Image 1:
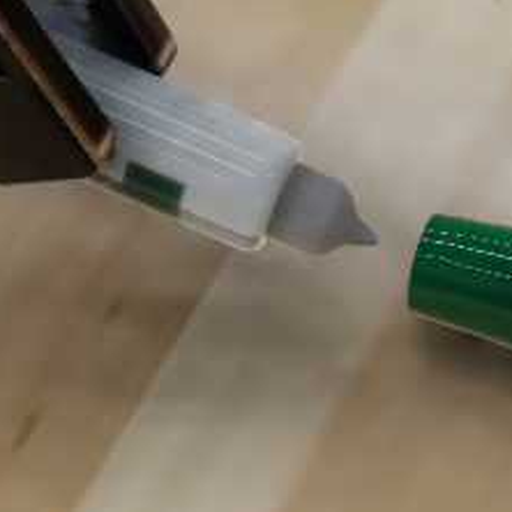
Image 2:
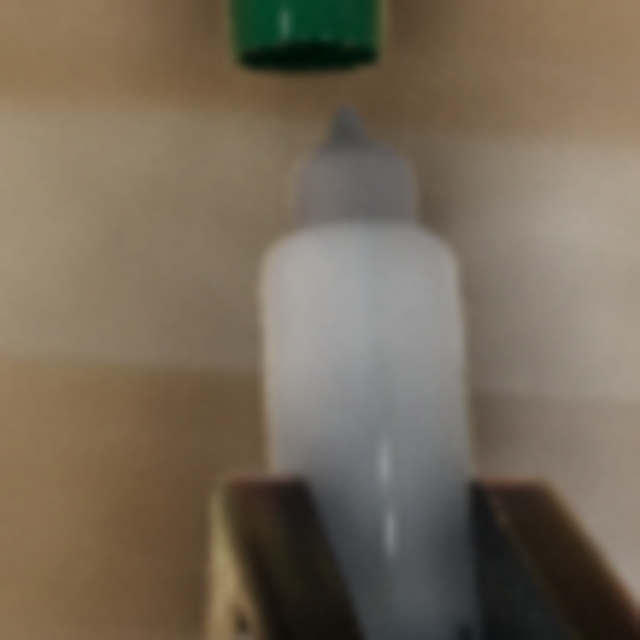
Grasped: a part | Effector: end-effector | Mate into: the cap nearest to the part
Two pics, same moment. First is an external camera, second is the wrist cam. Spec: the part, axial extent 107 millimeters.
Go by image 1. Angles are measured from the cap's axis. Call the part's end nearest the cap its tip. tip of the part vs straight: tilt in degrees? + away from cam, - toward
+11°
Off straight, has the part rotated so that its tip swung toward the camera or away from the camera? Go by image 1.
Away from the camera
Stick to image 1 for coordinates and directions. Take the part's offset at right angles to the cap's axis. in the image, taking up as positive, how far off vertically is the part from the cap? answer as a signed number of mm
+1.1 mm
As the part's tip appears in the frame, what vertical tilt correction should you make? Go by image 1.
Tip tilted up
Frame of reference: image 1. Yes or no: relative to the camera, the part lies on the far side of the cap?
No
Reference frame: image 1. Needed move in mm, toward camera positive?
-6.0 mm
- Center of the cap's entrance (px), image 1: (423, 262)
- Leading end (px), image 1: (378, 242)
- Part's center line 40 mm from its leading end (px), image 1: (119, 128)
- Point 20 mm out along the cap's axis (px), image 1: (293, 228)
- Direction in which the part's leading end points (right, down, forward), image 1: [0.91, 0.41, -0.01]
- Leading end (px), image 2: (346, 105)
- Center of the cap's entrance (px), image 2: (306, 58)
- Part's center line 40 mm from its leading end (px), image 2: (374, 520)
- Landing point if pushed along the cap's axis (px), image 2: (344, 45)
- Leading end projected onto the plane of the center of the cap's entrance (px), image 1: (417, 252)
